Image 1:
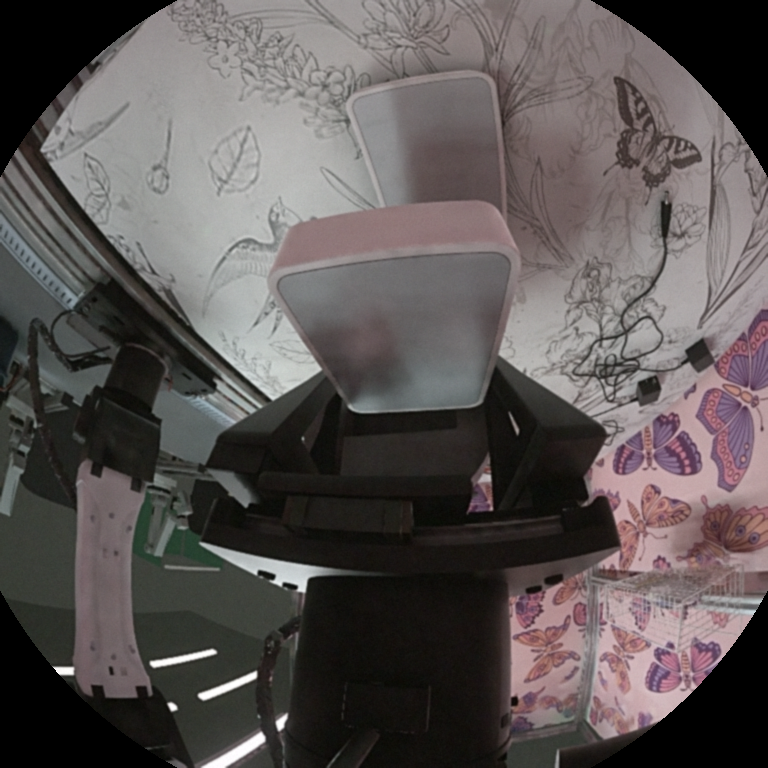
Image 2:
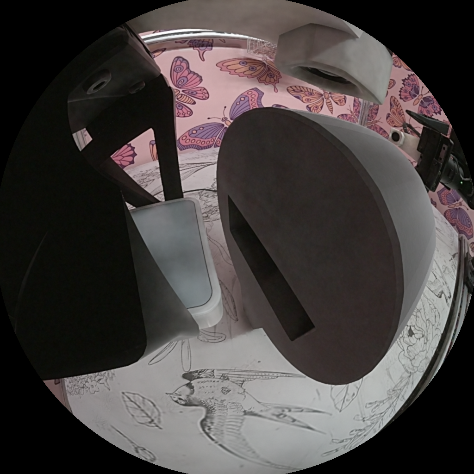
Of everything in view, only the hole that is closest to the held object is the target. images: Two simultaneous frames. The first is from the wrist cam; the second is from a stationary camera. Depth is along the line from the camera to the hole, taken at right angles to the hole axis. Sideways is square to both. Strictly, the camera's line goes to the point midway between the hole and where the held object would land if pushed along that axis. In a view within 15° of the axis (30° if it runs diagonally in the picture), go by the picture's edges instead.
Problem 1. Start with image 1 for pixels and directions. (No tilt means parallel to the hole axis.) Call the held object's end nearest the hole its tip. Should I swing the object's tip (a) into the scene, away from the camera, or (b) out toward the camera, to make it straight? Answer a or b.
b
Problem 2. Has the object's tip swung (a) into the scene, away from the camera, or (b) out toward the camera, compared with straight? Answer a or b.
a
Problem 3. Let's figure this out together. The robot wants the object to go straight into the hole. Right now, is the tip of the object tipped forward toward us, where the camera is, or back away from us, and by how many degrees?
Back away from us, 5.0 degrees.
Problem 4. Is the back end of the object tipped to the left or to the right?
right
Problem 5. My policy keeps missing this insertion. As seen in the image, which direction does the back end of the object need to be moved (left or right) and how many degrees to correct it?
Left, 4.4 degrees
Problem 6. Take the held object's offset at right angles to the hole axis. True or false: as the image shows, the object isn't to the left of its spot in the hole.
True
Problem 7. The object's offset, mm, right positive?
16.1 mm
